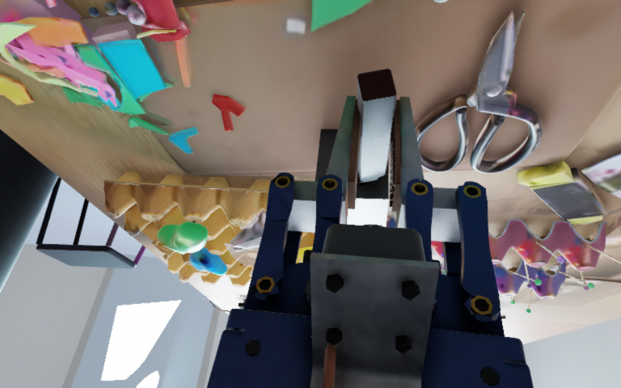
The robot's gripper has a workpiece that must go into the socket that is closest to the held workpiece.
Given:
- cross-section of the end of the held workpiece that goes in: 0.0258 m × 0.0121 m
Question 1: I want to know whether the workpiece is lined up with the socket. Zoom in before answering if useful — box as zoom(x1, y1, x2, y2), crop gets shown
zoom(290, 30, 450, 190)
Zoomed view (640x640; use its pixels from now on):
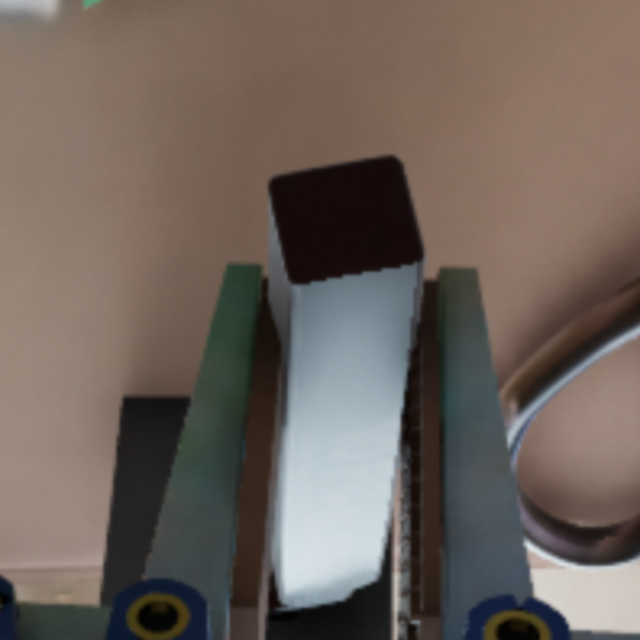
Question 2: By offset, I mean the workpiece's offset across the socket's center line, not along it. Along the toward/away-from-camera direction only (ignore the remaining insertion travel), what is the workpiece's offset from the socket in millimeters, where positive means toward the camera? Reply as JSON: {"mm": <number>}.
{"mm": 1.5}
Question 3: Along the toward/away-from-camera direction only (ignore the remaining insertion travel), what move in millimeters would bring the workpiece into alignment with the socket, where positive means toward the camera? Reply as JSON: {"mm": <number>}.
{"mm": -1.5}
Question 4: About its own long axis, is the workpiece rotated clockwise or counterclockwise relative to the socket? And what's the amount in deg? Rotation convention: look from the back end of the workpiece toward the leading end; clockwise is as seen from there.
counterclockwise, 13°
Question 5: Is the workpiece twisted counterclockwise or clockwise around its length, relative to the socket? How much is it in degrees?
counterclockwise, 13°
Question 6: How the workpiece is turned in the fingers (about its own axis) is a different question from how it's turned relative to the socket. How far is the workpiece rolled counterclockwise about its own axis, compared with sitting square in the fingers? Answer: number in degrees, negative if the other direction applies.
15
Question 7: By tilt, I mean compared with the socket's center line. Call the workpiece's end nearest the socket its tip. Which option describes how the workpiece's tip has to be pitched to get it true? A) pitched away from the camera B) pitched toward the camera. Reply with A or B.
B
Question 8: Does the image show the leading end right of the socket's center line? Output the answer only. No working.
yes
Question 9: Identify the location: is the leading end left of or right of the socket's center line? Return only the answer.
right
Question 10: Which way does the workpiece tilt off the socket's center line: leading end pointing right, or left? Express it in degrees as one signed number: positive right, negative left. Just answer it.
0
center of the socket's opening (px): (221, 584)
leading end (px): (303, 578)
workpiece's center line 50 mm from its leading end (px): (308, 487)
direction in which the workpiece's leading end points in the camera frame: [0.13, 0.23, 0.96]
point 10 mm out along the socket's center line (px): (219, 555)
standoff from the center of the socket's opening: 3.0 mm
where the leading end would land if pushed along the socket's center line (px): (303, 587)
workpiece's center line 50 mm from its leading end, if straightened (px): (303, 406)
